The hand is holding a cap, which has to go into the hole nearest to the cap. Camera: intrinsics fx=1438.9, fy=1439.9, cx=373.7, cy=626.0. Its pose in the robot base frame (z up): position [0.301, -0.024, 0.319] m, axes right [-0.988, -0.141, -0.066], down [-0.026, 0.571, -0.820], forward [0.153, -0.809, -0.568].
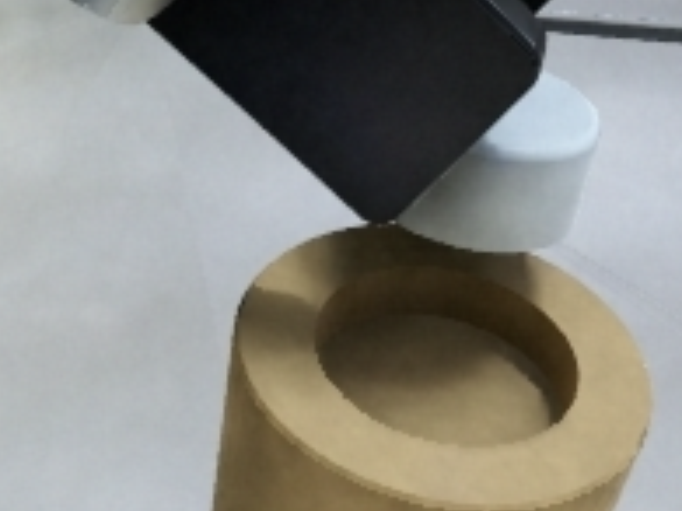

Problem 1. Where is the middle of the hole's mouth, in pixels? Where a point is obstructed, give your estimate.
(447, 351)

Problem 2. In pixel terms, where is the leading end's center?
(468, 194)

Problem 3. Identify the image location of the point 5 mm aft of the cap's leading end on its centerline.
(479, 147)

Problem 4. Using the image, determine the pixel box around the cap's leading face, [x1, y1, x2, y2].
[358, 141, 575, 253]

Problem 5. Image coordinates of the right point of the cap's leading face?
(576, 221)

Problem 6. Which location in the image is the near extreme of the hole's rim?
(425, 440)

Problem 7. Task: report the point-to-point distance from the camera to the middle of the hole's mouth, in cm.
14.1 cm

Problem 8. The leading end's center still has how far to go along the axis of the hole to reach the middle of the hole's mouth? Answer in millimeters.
8.1 mm

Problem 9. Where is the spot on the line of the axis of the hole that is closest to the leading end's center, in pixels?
(465, 283)

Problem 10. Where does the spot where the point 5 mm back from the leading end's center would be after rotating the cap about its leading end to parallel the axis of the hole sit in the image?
(479, 150)

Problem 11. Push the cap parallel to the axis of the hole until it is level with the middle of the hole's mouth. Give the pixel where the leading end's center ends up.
(451, 262)

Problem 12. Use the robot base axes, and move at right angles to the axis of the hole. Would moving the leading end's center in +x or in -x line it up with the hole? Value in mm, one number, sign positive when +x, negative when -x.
-0.9

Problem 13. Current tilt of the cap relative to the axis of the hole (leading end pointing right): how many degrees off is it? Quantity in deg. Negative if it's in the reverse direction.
1

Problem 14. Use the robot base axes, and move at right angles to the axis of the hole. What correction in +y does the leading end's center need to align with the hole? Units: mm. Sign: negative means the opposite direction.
13.7

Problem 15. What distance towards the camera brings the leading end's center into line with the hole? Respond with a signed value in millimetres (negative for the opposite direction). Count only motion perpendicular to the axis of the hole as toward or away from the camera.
14.1

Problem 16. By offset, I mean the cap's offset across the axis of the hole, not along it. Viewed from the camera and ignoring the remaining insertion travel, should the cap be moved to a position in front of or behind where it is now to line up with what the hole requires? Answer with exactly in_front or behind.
in_front

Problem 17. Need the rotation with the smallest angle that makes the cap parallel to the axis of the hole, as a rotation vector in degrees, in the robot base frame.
[-6, -1, -2]

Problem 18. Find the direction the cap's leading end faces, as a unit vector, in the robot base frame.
[0.25, -0.13, -0.96]

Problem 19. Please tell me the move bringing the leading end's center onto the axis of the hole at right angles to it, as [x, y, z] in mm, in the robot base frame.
[-0.9, 13.7, -3.7]

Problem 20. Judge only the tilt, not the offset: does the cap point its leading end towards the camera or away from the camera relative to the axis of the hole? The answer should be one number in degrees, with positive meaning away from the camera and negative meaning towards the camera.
-6
